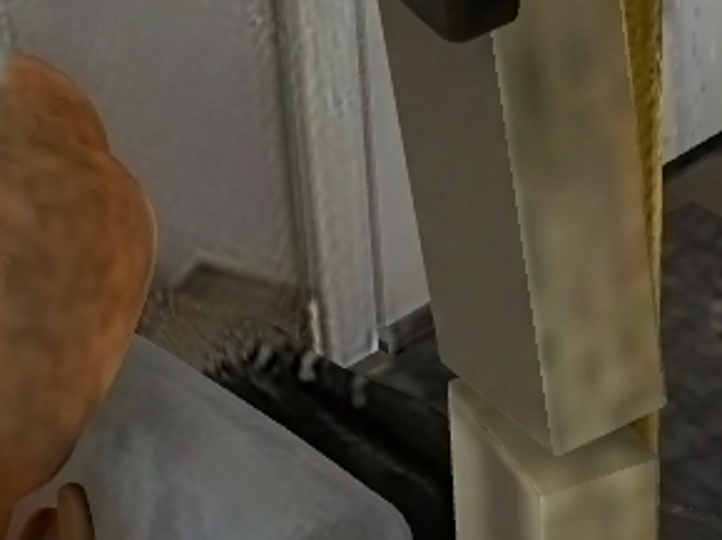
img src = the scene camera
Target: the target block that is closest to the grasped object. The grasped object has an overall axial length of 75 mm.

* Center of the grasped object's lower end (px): (551, 384)
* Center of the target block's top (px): (550, 417)
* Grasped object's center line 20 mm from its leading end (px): (531, 232)
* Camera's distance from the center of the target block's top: 25.1 cm
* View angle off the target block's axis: 53°
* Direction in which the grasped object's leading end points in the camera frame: [0.10, 0.82, 0.56]
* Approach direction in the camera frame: [0.01, 0.81, 0.59]
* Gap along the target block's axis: 4.6 mm
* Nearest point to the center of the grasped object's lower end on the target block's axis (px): (550, 384)
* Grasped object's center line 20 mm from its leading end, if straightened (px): (548, 234)
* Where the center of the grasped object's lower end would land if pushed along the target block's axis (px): (552, 416)
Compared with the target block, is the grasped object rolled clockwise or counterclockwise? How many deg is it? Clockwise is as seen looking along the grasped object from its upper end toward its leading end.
6° counterclockwise
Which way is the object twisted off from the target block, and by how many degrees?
Counterclockwise, 6°
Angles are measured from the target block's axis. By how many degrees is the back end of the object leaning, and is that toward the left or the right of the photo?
5°, toward the left.
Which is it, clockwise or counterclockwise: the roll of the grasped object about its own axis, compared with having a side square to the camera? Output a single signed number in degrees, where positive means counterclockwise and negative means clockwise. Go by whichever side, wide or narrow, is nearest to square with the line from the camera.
29
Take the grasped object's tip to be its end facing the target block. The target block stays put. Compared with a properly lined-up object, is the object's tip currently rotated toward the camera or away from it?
The tip is rotated 2° toward the camera.
